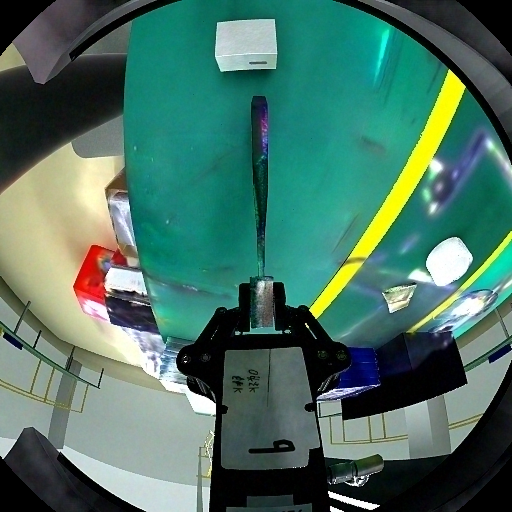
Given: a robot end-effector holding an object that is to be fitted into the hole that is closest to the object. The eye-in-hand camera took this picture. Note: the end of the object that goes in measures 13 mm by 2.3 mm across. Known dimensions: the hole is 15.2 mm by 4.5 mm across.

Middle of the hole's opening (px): (258, 62)
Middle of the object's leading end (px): (259, 96)
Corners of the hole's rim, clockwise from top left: (249, 61), (267, 61), (267, 64), (249, 64)
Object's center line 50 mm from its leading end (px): (260, 151)
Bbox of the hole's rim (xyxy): [249, 61, 267, 64]
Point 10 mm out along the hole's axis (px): (258, 71)
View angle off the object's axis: 56°
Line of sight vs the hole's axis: 55°
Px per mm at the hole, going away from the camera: 0.6
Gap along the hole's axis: 35 mm
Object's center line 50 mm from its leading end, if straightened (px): (260, 153)
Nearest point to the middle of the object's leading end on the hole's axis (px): (259, 96)
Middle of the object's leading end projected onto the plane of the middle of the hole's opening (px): (258, 62)
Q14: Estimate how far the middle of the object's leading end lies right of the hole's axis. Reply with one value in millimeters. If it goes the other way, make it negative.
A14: 0
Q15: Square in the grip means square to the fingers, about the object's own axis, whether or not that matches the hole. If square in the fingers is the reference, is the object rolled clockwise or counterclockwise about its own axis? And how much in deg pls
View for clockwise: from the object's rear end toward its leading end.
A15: Unclear from this view: probably between 17° clockwise and 12° counterclockwise. A closer look or another angle would help.
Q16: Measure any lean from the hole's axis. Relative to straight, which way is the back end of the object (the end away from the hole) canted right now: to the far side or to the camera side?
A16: Camera side
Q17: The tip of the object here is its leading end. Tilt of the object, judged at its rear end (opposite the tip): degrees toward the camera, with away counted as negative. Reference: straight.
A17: 8°
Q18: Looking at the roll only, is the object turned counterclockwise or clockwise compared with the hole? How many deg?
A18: Can't tell exactly from this view: probably between 14° clockwise and 15° counterclockwise. A closer look or another angle would help.
